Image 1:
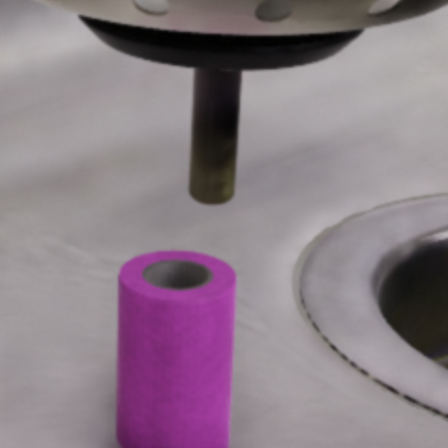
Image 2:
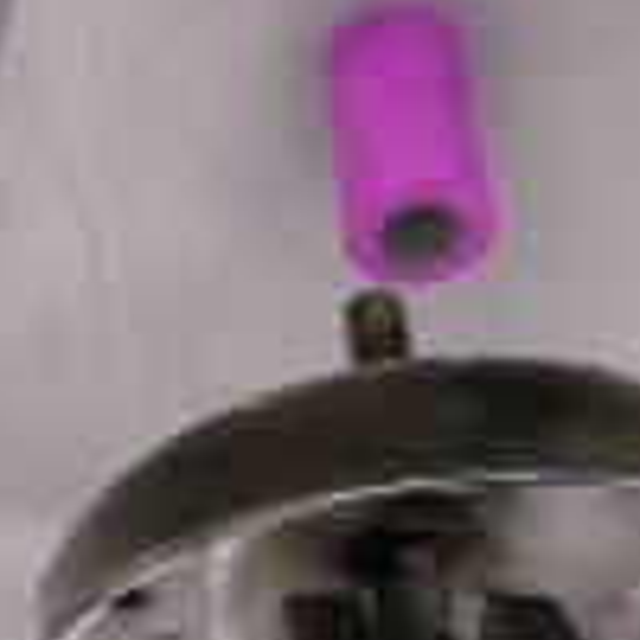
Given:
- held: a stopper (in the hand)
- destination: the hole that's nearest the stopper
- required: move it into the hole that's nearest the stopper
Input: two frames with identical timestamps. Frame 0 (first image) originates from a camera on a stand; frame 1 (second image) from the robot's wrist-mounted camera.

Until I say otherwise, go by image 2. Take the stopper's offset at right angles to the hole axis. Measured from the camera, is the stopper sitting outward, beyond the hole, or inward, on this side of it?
Inward

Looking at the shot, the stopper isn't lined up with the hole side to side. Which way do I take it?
Right

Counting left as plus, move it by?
-6.2 mm
